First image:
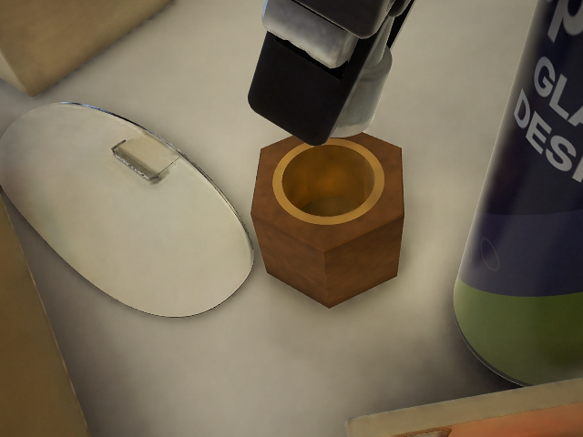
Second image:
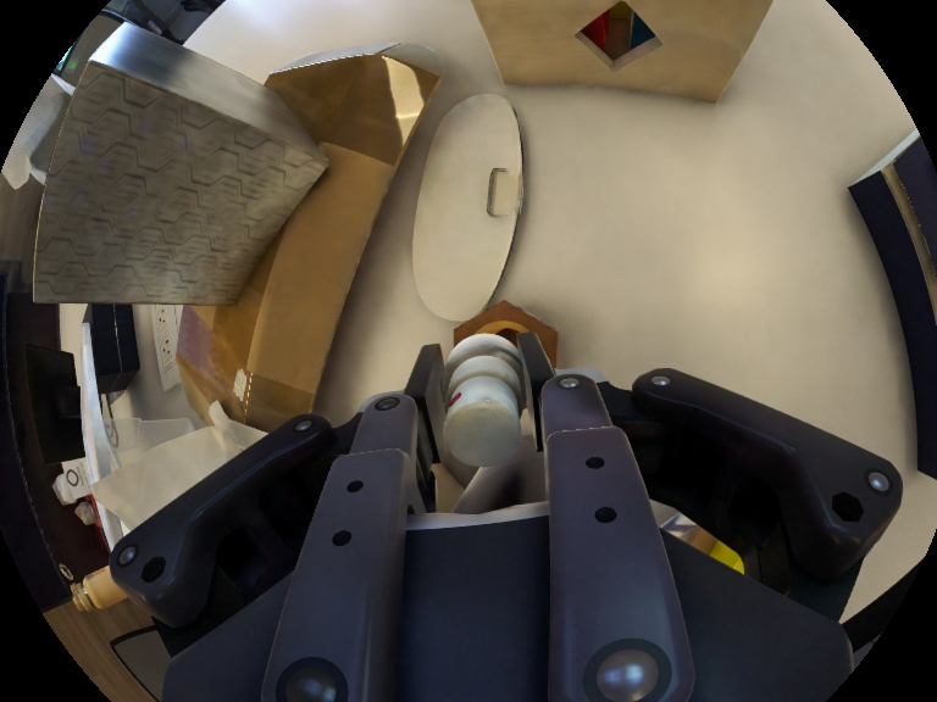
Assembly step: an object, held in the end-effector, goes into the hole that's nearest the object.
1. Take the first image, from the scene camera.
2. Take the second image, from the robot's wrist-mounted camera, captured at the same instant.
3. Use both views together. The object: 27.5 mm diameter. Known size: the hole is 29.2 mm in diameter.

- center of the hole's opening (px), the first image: (327, 178)
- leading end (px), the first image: (323, 103)
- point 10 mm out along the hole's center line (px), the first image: (326, 157)
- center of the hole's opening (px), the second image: (503, 361)
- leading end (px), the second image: (485, 371)
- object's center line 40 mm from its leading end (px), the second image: (485, 424)
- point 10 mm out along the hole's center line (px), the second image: (498, 363)
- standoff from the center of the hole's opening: 31.9 mm
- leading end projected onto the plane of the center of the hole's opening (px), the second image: (502, 362)
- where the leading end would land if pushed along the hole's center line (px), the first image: (328, 179)

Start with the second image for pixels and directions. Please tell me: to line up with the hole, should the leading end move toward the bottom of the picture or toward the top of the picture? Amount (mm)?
up, 0.5 mm

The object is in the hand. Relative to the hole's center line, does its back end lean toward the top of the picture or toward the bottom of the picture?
down

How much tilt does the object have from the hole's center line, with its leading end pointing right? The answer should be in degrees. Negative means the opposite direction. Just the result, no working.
-14

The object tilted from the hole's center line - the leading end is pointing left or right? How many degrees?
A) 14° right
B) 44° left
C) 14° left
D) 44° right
C

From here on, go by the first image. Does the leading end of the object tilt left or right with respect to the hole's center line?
left

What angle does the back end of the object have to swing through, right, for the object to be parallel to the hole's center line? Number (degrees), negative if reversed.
-16
